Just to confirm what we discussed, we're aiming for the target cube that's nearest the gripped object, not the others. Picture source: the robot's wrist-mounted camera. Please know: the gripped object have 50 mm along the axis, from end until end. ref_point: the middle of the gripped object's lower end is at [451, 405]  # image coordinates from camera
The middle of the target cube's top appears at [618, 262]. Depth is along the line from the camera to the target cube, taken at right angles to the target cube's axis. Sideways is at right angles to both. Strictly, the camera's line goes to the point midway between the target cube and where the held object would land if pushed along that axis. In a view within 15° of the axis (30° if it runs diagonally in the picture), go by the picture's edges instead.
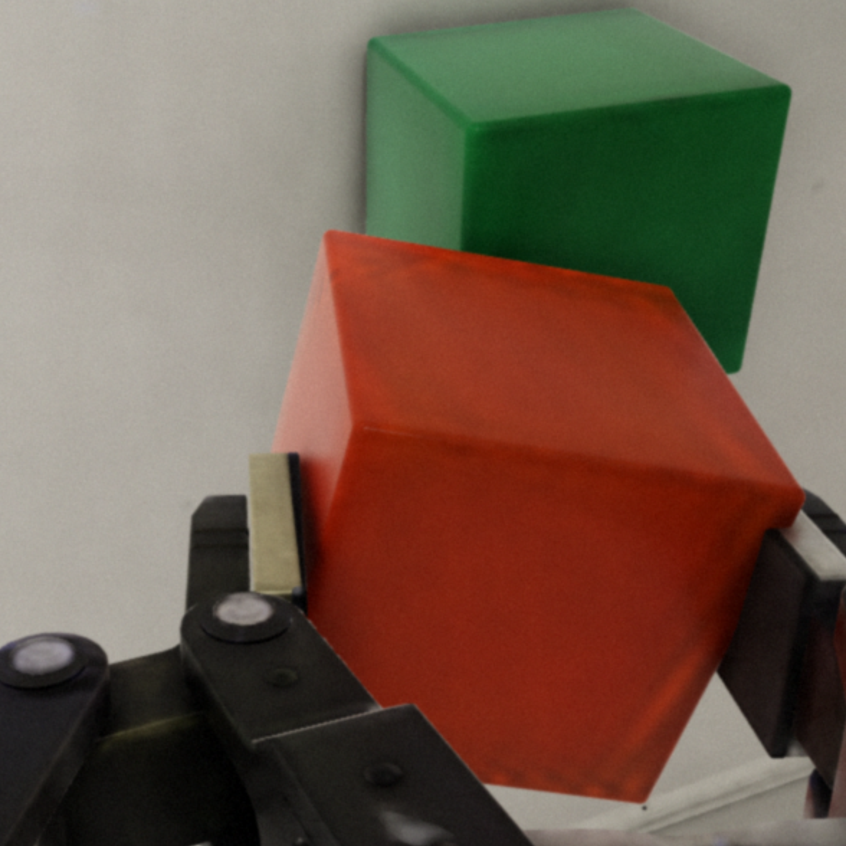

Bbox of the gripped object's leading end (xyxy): [254, 224, 672, 559]
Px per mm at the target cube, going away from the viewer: 5.2
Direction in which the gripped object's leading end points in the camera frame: [0.00, -0.53, 0.85]
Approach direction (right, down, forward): [-0.20, -0.51, 0.84]
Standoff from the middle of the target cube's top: 13 mm
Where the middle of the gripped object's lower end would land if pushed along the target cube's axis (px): [422, 364]
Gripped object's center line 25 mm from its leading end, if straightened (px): [518, 502]

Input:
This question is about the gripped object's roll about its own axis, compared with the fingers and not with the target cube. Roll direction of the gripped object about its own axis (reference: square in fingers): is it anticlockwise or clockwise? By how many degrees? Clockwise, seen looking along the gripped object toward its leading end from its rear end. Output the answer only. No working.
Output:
12° clockwise

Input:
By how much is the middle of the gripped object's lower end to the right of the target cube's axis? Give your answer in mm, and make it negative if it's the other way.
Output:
-32

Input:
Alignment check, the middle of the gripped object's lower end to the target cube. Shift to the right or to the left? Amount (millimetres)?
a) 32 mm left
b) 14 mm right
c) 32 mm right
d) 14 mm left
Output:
c

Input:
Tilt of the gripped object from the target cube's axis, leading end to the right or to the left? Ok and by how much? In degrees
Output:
9° right

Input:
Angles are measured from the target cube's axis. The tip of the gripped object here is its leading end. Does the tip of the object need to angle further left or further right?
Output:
Further left

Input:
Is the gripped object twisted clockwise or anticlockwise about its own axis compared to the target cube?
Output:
Clockwise

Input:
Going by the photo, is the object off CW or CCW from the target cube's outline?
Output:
It's off 13° CW.

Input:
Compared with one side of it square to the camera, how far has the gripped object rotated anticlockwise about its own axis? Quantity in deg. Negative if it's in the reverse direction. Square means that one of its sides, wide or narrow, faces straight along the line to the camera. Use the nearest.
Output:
-29
